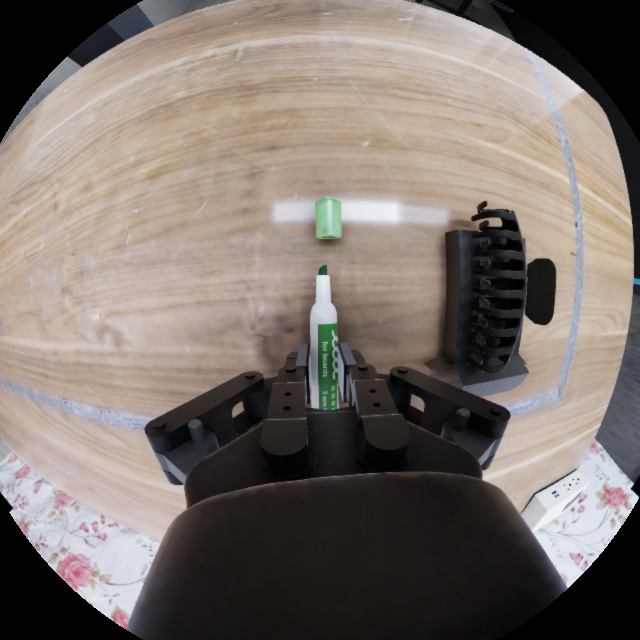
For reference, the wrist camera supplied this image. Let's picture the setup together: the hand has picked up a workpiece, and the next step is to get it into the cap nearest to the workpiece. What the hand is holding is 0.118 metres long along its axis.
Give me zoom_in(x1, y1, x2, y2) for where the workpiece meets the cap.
zoom_in(250, 220, 380, 350)
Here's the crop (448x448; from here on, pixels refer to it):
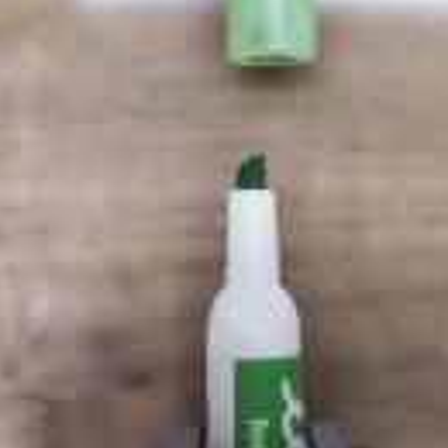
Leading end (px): x=255, y=153
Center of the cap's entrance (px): x=272, y=59
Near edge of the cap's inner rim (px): x=272, y=56
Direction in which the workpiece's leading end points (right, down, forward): [-0.02, -1.00, -0.10]
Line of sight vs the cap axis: 82.3 deg
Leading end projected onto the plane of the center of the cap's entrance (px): x=253, y=55
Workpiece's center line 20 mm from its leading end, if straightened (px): x=257, y=267

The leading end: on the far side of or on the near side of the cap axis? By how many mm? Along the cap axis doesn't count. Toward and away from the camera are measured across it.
Hard to tell from this view: somewhere between 22 mm to the near side and 2 mm to the near side. A closer look or another angle would help.

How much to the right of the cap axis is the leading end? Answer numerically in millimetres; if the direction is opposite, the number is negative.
-3

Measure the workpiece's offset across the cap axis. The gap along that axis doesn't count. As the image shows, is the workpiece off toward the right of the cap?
No
